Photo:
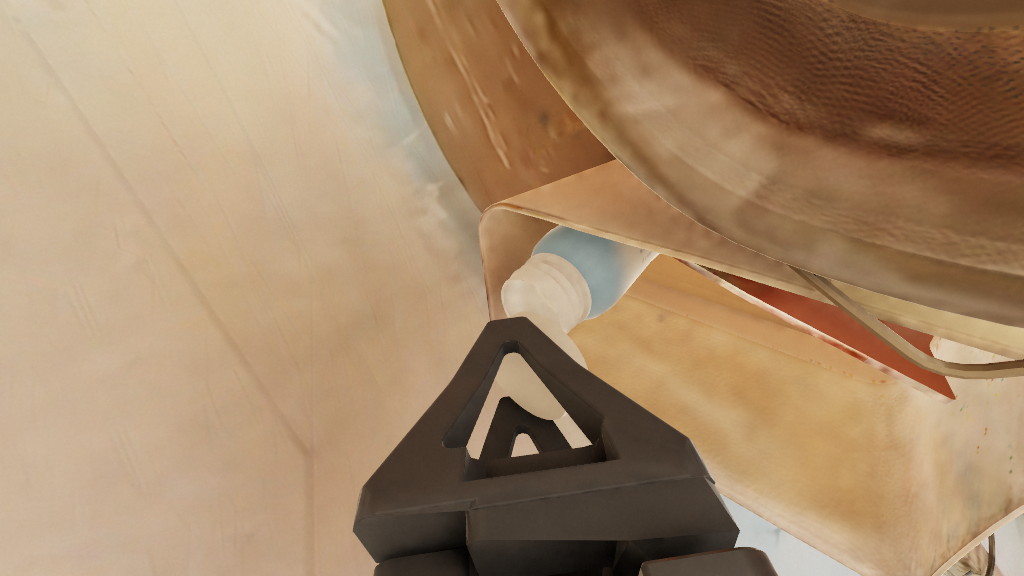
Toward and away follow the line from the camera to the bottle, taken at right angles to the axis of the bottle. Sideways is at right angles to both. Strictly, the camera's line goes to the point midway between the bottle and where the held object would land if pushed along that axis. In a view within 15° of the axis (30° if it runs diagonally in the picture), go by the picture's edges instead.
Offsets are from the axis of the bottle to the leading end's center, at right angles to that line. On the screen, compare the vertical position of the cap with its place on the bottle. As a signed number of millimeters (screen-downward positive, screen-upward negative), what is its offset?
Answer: +17.6 mm
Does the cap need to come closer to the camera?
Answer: No.
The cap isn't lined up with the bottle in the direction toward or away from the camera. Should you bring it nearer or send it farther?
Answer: Farther
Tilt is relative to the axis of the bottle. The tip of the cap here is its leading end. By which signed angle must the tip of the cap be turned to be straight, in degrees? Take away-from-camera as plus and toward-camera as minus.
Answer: +1.6°
